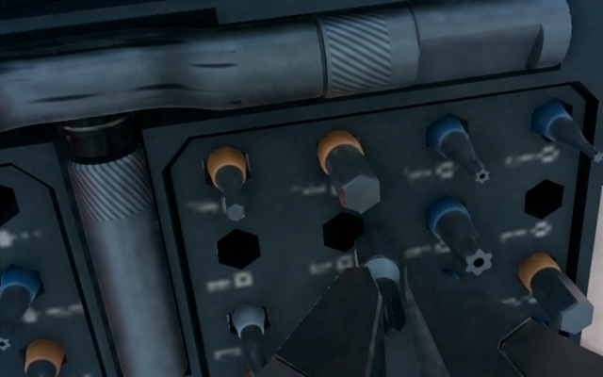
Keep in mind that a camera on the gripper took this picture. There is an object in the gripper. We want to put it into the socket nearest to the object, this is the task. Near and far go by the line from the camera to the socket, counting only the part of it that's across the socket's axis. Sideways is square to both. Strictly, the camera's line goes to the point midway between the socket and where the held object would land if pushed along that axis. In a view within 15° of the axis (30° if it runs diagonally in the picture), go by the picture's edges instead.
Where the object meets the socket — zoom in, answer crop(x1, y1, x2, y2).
crop(290, 170, 490, 370)
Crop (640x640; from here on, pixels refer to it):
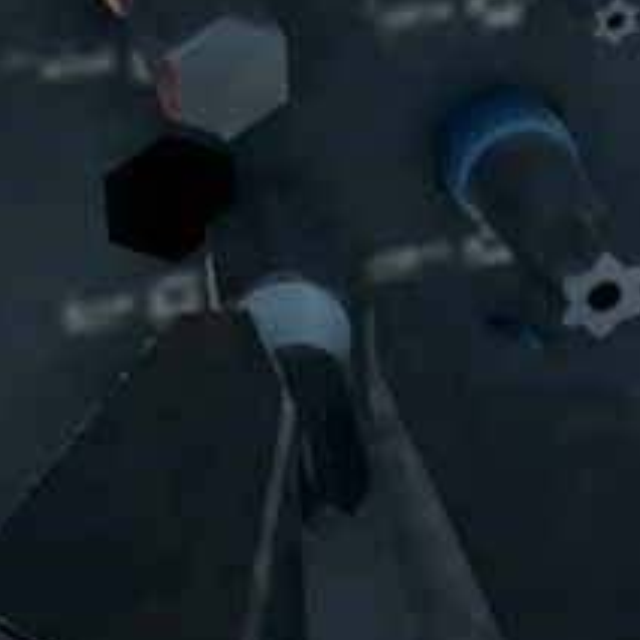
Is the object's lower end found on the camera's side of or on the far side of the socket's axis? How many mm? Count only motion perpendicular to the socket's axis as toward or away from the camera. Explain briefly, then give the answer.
Leading end at (266, 247), socket at (172, 198)
Gap along the axis ≈ 2.7 mm
Pushed straight in, it lands at (253, 220)
Its miss has a component of 53.0 px away from the camera
Scale that way ≈ 15.53 px/mm
Offset = 53.0 / 15.53 = 3.4 mm
Answer: far side, 3.4 mm
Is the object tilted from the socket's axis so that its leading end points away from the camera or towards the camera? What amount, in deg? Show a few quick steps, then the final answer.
Leading end at (266, 247)
20 mm back along its center line: (311, 451)
If it were straight, that would be at (383, 485)
The difference has a component of 54.6 px towards the camera
At about 17.14 px/mm, that's 54.6 / 17.14 = 3.2 mm
Its rear end leans asin(3.2 / 20) = 9° that way, so its leading end points away from the camera
Answer: away, 9°
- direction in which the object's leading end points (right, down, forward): [0.00, -0.37, 0.93]
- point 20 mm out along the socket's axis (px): (272, 426)
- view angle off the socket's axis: 34°
